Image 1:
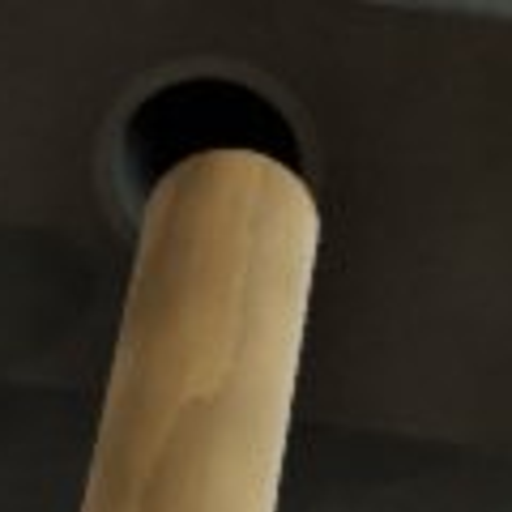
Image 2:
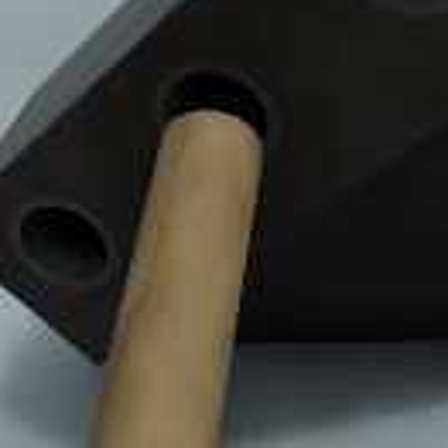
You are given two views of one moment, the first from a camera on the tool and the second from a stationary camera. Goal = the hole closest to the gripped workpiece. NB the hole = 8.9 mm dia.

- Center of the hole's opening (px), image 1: x=207, y=169
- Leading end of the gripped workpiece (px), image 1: x=233, y=212
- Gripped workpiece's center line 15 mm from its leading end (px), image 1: x=200, y=390
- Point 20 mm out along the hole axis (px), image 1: x=157, y=333
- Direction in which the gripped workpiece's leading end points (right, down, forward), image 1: [0.16, -0.69, 0.71]
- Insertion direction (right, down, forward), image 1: [0.18, -0.56, 0.81]
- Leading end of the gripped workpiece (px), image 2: x=213, y=139
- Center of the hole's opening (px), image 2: x=215, y=117
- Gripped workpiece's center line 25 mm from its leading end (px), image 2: x=164, y=381
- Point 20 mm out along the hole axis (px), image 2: x=140, y=268
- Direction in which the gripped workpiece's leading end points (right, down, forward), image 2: [0.26, -0.61, 0.74]
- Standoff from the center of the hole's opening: 5 mm
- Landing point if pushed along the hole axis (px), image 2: x=229, y=106
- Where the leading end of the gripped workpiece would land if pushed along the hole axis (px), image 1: x=244, y=175
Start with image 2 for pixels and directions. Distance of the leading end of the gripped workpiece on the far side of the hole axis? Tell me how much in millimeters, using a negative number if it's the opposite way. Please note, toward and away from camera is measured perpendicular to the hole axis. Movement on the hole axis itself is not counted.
-2
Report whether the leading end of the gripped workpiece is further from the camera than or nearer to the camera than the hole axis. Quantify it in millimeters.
Nearer, 2 mm
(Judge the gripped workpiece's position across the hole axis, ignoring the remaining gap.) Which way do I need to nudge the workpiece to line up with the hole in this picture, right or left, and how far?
Left, 1 mm
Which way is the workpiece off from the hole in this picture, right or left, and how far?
Right, 1 mm
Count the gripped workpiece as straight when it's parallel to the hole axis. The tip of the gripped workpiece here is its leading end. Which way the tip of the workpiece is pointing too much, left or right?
It points too much to the left.
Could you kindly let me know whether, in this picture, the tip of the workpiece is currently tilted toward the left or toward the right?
The tip is tilted toward the left.
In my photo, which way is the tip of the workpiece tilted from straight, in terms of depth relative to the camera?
Toward the camera
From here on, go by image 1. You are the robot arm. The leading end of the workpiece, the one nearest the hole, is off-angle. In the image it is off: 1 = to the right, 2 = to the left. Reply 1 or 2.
2
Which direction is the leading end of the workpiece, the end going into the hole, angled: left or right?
left
